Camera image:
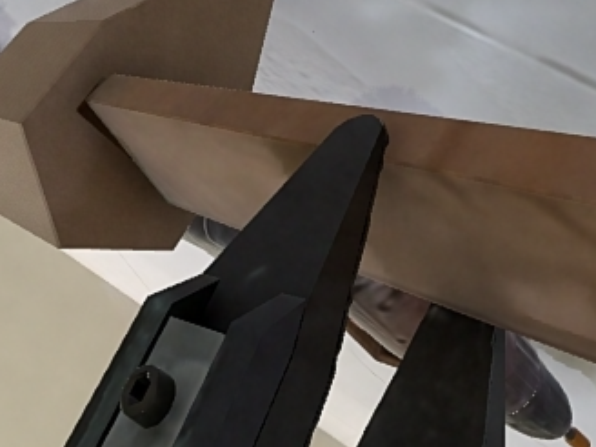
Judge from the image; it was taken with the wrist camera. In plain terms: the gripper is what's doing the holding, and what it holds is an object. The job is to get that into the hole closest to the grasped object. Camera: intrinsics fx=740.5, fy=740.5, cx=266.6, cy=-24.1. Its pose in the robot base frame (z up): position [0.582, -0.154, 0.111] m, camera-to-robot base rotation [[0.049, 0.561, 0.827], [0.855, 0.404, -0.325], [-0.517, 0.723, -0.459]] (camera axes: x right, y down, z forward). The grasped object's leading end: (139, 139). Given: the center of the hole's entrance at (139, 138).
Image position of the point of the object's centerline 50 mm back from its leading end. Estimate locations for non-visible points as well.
(273, 173)

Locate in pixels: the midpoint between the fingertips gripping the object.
(428, 189)

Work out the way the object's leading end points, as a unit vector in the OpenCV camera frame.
[-0.63, 0.04, 0.78]

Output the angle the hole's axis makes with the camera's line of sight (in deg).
29°

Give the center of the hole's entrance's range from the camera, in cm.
18.4 cm

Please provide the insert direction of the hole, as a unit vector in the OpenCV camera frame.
[-0.61, 0.06, 0.79]

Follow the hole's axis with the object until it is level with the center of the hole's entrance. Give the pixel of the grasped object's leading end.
(134, 137)

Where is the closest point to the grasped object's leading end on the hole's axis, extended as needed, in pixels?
(145, 139)

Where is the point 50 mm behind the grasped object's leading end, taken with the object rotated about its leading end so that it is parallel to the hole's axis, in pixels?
(270, 169)

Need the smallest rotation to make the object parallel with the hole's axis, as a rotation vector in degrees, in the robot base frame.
[0, 0, 1]

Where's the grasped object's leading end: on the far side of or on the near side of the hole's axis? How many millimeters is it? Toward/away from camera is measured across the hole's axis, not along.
near side, 2 mm

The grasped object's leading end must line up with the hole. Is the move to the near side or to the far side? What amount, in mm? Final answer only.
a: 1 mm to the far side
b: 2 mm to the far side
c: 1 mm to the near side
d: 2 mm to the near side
b

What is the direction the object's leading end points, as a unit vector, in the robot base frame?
[0.64, -0.77, 0.00]

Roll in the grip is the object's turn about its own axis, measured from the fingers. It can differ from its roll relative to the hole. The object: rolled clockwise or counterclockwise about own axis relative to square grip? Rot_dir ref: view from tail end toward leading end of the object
clockwise

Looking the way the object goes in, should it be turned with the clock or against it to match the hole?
Against it

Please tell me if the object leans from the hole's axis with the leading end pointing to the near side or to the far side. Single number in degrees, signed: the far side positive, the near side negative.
-1

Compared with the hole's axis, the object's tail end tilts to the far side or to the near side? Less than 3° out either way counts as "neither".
neither

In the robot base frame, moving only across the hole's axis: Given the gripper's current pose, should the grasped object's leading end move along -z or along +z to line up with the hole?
-z
